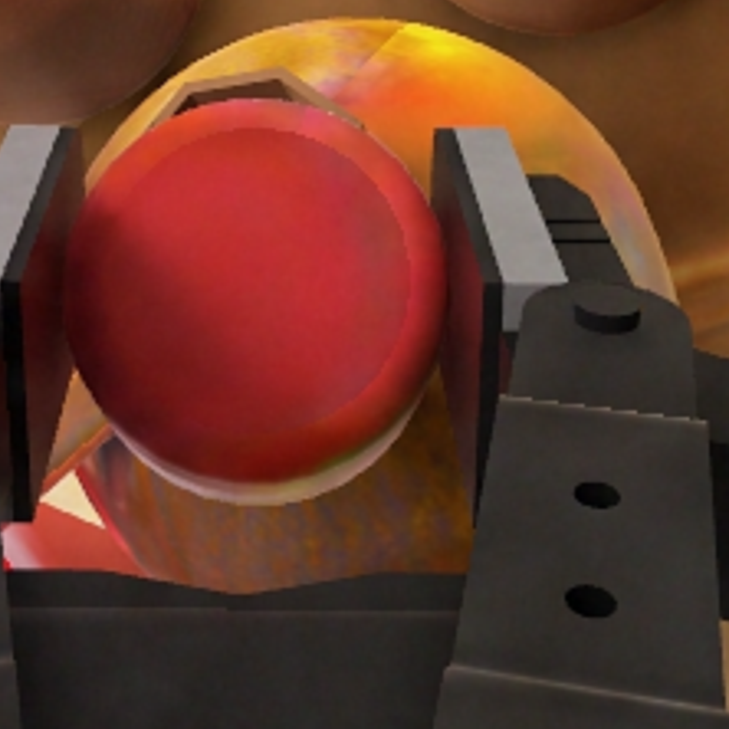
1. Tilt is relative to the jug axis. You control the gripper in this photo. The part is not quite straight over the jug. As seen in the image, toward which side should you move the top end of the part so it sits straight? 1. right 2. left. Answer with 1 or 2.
2

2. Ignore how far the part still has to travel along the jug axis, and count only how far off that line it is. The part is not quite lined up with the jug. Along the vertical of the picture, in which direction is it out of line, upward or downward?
Downward

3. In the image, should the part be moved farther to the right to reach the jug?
No
